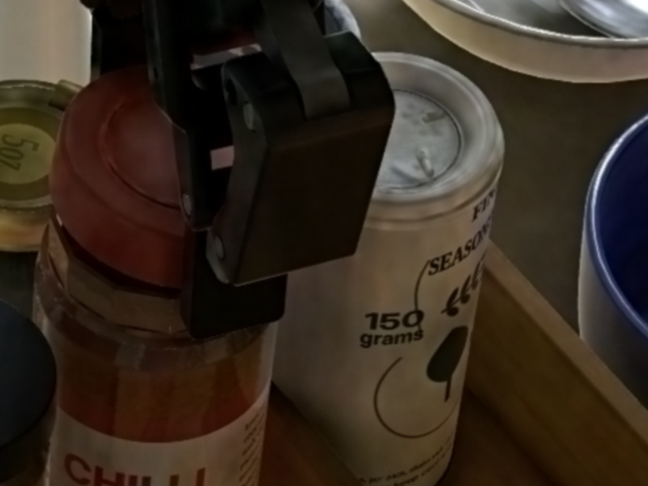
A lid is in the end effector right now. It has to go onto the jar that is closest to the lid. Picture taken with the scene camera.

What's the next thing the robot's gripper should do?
Swing the lid's top 8° left and 3° to the near side, pivoting on its lower end. Shift the lid 2.2 mm left. Then slide it straight on.
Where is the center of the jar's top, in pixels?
(163, 213)
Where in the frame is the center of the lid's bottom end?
(175, 196)
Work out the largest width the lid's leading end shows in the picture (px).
256 px
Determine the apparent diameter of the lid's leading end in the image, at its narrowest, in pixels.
177 px
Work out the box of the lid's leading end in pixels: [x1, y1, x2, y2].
[48, 107, 300, 290]
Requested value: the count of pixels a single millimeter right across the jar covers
4.6
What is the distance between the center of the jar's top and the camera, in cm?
90.6 cm
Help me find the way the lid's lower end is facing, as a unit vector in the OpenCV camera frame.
[-0.18, 0.69, 0.70]
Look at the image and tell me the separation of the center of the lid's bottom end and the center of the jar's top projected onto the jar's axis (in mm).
5.0 mm
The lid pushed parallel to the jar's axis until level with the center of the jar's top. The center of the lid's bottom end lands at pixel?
(173, 212)
